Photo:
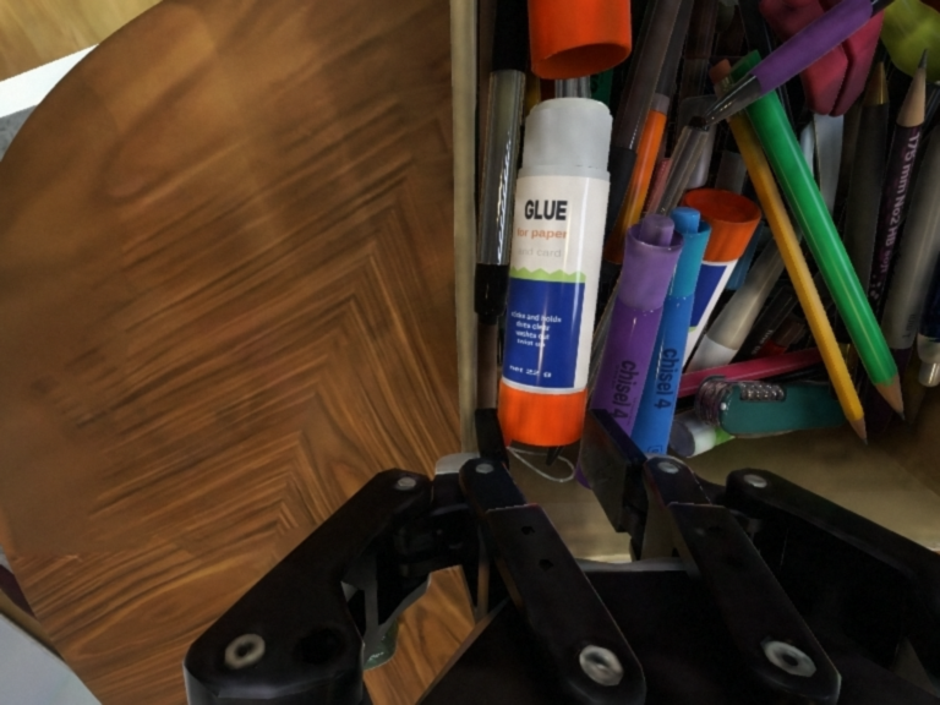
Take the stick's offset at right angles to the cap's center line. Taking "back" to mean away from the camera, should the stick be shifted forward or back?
back
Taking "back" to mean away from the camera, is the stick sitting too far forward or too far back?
too far forward
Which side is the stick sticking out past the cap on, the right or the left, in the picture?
left
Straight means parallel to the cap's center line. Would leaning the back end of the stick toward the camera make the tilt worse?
Yes
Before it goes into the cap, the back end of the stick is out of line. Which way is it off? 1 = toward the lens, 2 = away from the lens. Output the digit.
1
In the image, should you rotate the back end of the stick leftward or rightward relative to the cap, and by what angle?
Rightward, 8.6°
